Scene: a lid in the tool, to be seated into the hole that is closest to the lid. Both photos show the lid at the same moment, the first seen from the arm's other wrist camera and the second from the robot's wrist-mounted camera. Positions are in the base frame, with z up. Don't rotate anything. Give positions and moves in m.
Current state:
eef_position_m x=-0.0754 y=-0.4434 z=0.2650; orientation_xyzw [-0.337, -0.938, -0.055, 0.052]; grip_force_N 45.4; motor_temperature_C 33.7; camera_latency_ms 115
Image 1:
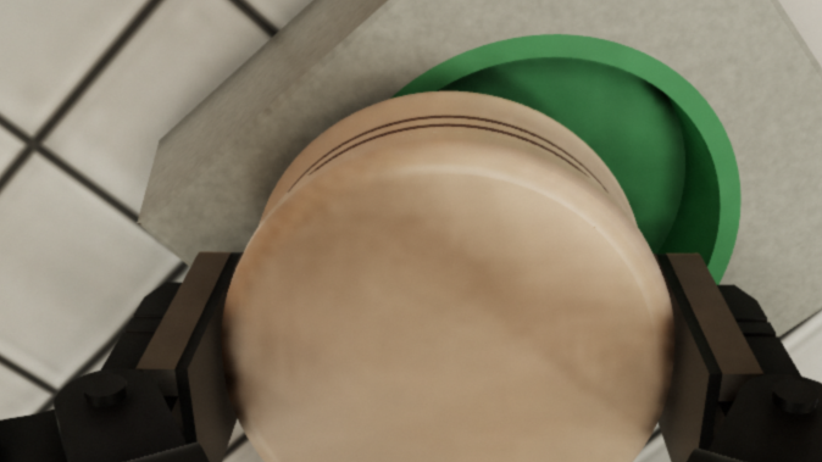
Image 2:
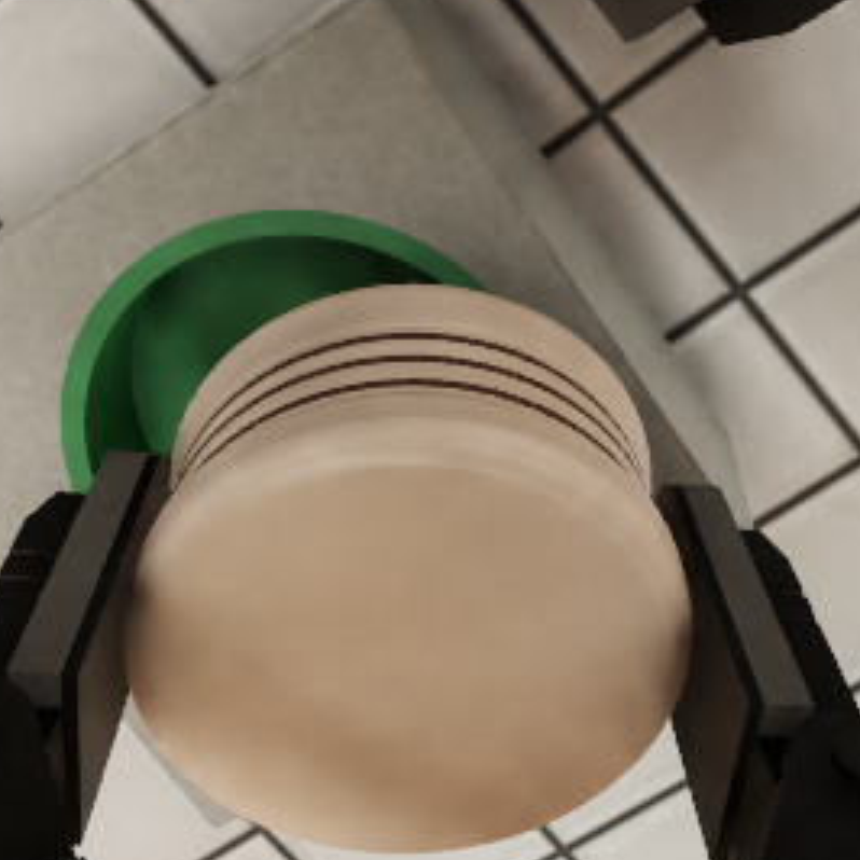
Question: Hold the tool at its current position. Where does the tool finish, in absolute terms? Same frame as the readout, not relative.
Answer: x=-0.0754 y=-0.4434 z=0.2650
